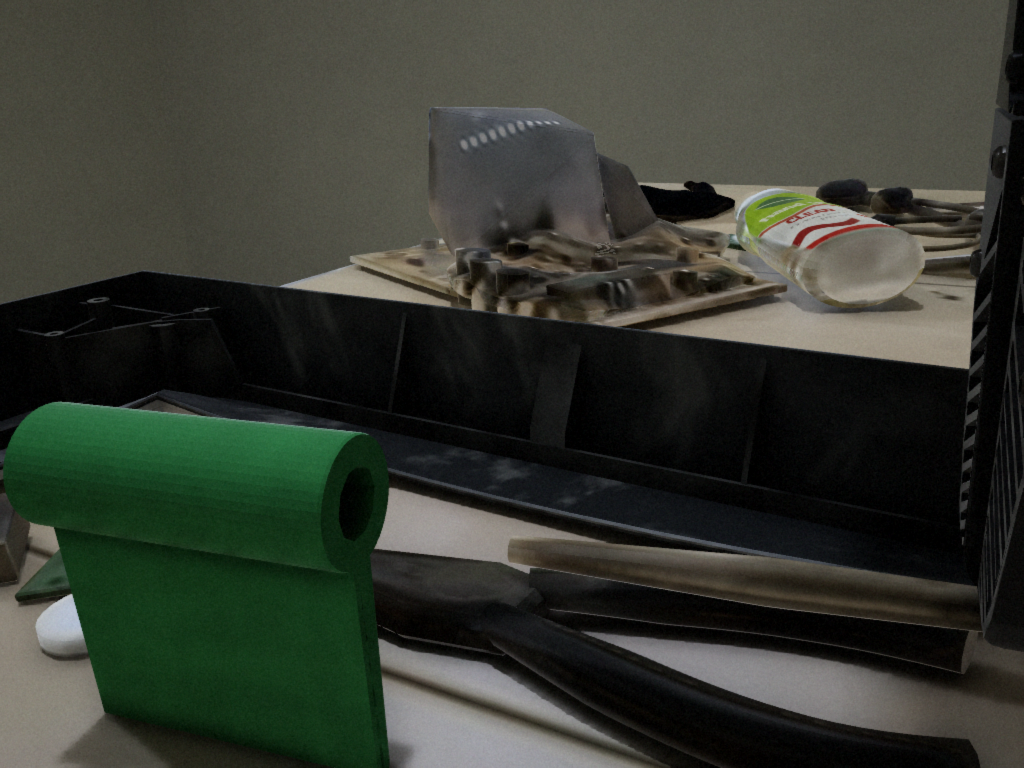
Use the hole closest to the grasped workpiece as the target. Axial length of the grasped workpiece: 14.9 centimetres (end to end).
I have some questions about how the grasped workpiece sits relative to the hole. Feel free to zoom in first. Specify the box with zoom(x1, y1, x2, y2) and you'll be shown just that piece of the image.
zoom(260, 158, 870, 768)
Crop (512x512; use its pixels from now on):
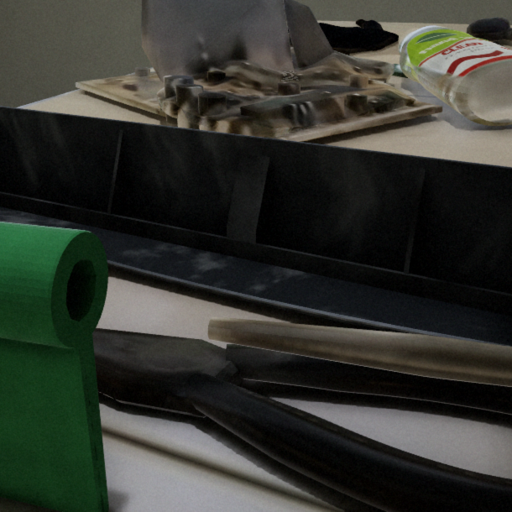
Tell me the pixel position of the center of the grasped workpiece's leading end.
(211, 328)
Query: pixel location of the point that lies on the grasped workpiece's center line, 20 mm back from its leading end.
(323, 342)
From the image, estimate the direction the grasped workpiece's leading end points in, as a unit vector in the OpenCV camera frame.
[-0.93, -0.06, 0.36]
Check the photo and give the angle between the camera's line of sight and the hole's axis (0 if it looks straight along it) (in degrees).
62.2
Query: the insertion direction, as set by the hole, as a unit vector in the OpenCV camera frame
[-0.94, -0.07, 0.33]
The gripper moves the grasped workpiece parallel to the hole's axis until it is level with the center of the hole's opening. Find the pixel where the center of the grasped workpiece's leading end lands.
(83, 310)
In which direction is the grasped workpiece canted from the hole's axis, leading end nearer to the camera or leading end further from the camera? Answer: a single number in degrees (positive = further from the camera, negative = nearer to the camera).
1.9
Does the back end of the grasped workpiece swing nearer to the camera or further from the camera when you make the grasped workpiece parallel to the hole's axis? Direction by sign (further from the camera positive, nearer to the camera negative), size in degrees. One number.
1.9
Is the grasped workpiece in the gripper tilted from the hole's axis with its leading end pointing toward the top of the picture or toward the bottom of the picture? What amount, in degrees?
0.7° down
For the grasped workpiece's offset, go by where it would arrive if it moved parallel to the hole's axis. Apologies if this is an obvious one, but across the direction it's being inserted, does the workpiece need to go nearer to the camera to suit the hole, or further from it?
nearer
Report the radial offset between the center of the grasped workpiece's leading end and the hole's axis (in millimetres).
4.2
